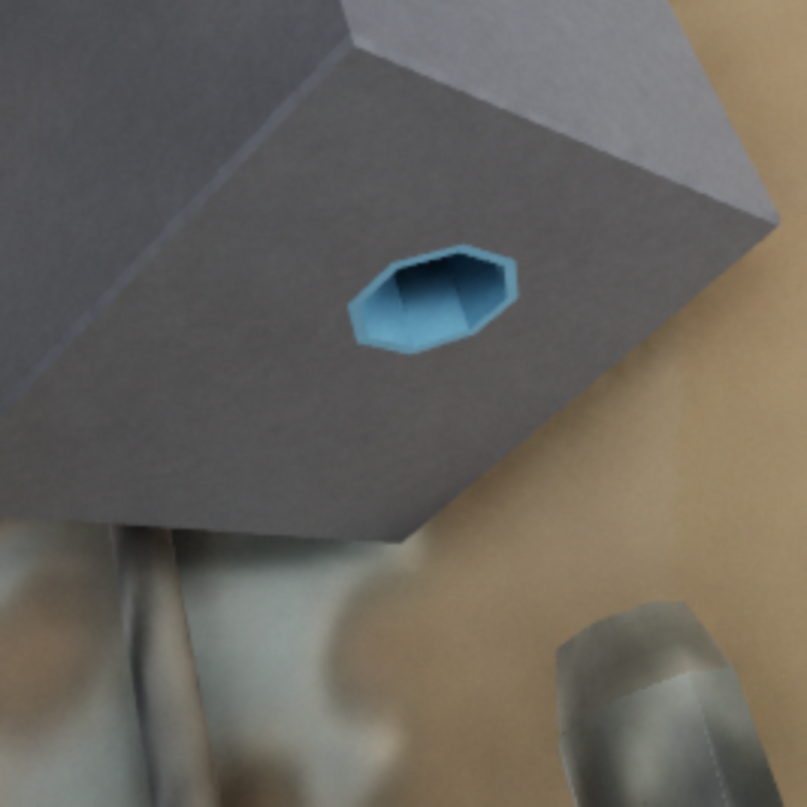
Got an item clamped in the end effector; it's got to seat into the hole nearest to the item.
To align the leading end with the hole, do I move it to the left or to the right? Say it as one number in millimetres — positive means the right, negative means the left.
-4.5

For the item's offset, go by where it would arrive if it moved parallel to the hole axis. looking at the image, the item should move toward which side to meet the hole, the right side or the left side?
the left side
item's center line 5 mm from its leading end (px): [650, 723]
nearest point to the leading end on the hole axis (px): [561, 709]
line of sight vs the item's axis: 74°
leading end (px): [620, 633]
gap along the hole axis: 30.9 mm

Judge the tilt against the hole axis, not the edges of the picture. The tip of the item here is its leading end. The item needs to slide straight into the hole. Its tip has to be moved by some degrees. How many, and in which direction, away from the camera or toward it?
3 degrees, away from the camera.

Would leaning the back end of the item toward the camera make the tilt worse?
No
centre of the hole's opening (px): [436, 301]

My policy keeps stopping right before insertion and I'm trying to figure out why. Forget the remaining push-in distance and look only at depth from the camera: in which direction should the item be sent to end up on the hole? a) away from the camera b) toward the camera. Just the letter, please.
a
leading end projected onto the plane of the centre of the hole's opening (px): [475, 213]
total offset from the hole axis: 9.8 mm
